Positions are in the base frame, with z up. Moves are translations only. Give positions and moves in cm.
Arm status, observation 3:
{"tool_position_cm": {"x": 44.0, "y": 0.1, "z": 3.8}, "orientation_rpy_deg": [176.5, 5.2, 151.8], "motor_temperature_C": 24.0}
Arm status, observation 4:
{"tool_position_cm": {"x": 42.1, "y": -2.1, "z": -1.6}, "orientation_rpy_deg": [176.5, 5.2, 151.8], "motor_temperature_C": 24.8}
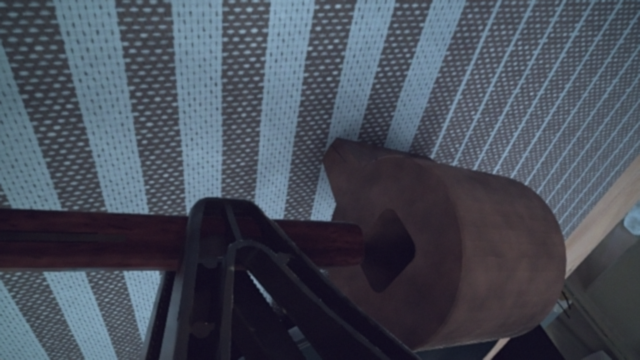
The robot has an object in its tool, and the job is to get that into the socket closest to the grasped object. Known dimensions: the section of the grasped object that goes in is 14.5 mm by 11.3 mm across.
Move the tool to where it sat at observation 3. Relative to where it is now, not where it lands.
{"x": 1.9, "y": 2.2, "z": 5.4}
